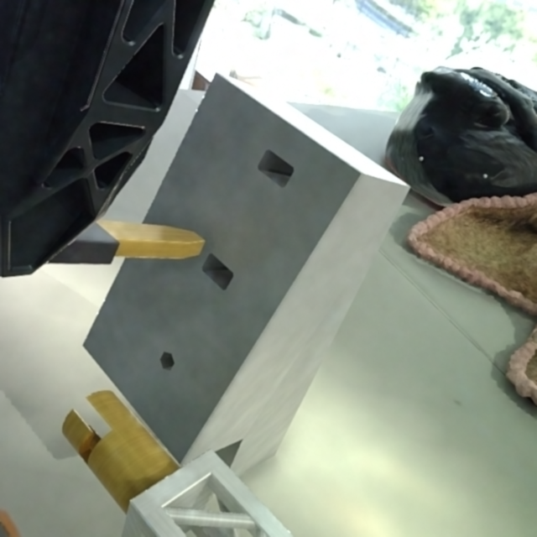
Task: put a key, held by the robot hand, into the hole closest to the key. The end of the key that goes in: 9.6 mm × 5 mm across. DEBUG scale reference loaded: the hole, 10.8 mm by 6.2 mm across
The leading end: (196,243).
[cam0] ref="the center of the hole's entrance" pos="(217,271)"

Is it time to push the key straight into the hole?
No. Turn the key 4.5 degrees clockwise, as seen from its back end. Shift the key 7.9 mm down in the image and 2.3 mm towards the camera. Then guide it straight in.

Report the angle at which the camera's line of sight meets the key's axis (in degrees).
40.1

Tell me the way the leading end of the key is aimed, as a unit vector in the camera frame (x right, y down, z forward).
[0.54, 0.00, 0.84]

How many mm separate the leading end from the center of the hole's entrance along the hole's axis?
6.3 mm

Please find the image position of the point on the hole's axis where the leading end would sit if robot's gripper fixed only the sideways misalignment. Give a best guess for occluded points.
(203,272)

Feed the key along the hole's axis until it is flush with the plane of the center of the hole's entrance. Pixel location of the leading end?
(211,244)

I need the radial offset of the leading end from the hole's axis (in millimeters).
8.2
